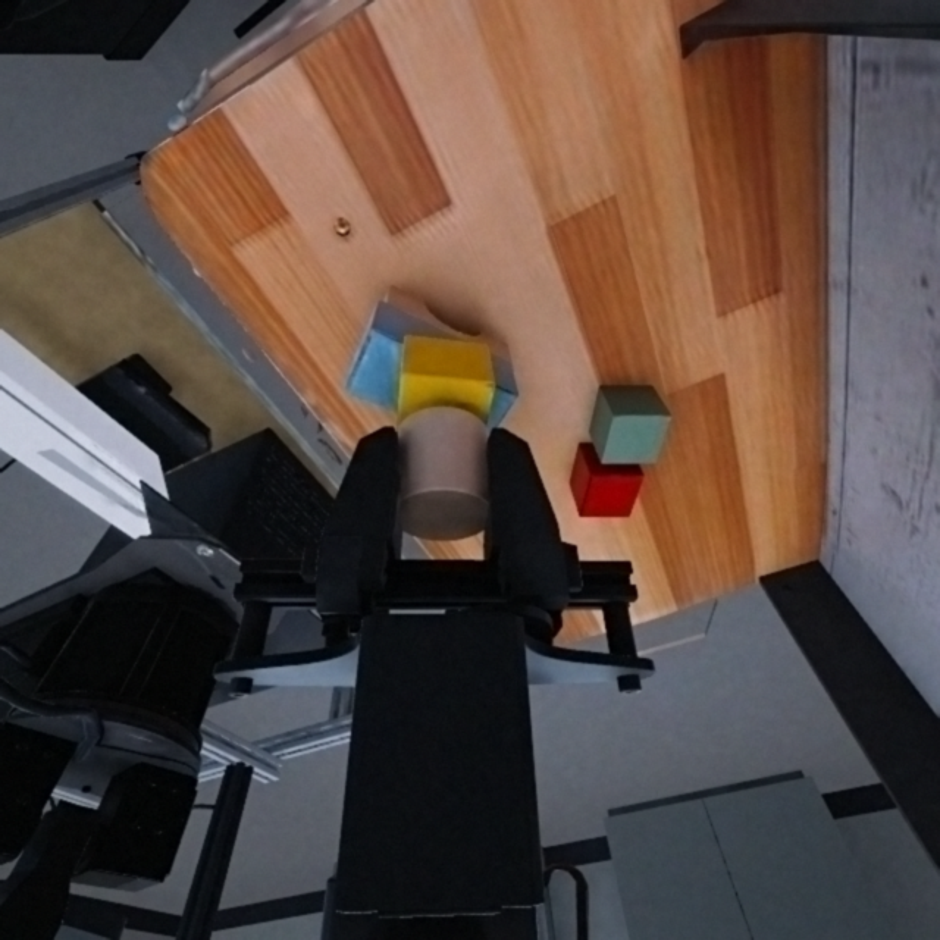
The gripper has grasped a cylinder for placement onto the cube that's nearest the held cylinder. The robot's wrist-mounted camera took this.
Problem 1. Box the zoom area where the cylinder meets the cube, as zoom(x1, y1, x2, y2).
zoom(320, 360, 550, 590)
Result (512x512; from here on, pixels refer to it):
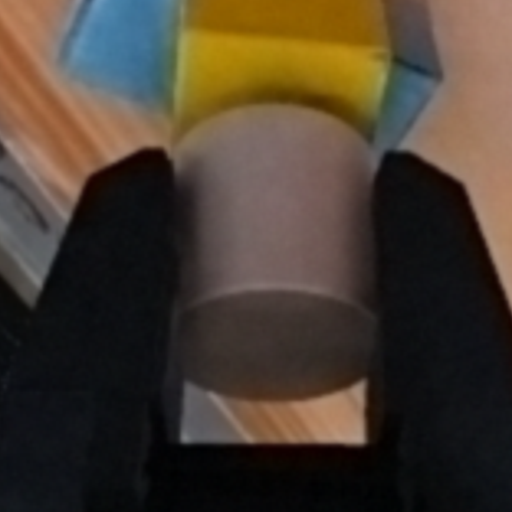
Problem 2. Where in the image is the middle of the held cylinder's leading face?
x=273, y=168
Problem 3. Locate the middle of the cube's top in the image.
x=275, y=129
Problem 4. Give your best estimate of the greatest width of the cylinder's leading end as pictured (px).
205 px
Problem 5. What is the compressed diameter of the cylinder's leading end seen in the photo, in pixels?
131 px
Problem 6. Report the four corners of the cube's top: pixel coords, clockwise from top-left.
x=178, y=31, x=394, y=55, x=360, y=214, x=166, y=197
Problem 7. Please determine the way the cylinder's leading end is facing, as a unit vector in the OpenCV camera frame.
[-0.02, -0.81, 0.59]
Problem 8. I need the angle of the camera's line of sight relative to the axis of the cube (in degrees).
34 degrees
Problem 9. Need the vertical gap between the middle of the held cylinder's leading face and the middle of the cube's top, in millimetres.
5 mm
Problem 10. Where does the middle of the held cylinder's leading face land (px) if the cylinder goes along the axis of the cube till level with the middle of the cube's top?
x=273, y=147
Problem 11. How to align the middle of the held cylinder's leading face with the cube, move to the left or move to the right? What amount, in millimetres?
0 mm
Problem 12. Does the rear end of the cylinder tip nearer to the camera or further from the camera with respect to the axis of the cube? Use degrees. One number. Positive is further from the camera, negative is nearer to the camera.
14
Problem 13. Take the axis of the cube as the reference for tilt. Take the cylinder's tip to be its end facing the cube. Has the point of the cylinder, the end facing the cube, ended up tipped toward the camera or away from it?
Toward the camera
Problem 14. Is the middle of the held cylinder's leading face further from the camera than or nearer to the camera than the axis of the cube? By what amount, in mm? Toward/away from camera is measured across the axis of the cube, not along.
Further, 3 mm
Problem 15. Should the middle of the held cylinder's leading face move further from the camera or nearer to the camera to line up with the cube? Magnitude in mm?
Nearer, 3 mm
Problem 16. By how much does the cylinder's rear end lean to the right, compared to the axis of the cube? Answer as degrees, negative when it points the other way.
-1
